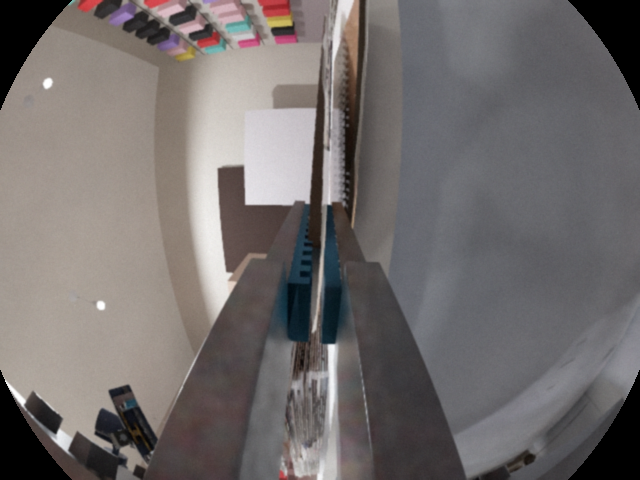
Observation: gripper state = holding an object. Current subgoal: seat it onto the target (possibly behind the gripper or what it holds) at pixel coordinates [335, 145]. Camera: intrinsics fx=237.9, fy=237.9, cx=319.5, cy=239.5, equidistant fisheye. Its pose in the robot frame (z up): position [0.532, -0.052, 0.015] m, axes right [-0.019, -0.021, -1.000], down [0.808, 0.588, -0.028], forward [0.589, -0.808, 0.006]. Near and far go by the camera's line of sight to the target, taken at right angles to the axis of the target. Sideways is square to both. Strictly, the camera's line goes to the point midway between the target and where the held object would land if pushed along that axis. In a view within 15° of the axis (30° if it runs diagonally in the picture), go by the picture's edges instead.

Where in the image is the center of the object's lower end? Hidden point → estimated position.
(323, 156)
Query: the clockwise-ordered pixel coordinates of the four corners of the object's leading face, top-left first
(328, 12), (325, 308), (316, 342), (322, 139)
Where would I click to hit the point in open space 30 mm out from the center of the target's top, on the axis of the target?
(305, 144)
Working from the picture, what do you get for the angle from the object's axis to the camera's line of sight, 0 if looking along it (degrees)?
89
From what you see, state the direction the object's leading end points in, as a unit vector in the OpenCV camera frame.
[1.00, 0.04, 0.01]
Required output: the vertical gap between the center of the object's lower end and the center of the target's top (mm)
11.7
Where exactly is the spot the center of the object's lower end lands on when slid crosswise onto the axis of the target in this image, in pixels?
(323, 145)
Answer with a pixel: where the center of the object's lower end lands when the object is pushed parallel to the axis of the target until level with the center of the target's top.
(335, 156)
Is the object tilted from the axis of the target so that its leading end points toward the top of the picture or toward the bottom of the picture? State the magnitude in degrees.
1 deg down
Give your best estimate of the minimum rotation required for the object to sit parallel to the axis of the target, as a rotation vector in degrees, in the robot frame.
[0, 1, 0]
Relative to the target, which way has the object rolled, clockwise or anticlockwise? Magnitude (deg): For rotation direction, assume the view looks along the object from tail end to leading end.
27 deg clockwise
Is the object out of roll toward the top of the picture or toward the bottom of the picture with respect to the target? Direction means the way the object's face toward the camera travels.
down
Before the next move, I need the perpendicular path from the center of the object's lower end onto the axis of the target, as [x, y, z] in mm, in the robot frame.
[-5.0, -25.4, 0.0]
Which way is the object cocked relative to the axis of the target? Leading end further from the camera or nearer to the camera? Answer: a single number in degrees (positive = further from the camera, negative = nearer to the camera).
+1
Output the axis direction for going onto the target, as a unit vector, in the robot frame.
[0.00, 0.00, -1.00]
